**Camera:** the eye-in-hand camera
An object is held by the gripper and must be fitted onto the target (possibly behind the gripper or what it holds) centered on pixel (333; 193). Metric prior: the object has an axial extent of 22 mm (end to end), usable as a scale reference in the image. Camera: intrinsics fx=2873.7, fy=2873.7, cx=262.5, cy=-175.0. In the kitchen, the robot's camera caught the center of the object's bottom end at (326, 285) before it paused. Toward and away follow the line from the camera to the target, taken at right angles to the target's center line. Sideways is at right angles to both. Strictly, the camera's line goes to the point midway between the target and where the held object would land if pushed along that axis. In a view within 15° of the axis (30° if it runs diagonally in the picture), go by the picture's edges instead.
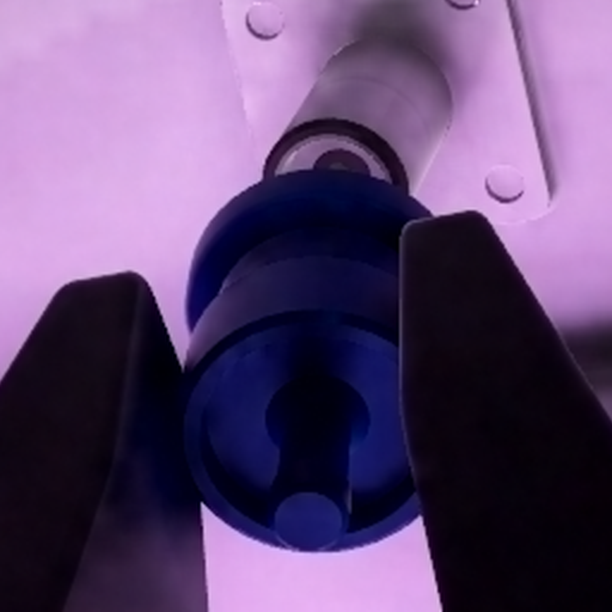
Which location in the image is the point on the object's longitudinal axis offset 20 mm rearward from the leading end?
(311, 494)

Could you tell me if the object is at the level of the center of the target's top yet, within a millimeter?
No

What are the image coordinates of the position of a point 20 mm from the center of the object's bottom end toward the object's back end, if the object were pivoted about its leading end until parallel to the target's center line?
(237, 455)

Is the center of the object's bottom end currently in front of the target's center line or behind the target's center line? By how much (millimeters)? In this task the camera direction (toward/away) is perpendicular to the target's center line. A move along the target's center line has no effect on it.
Behind, 1 mm

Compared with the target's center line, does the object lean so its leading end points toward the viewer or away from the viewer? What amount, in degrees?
Toward, 0.4°

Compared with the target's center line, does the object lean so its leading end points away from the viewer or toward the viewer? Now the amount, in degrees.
Toward, 0.4°
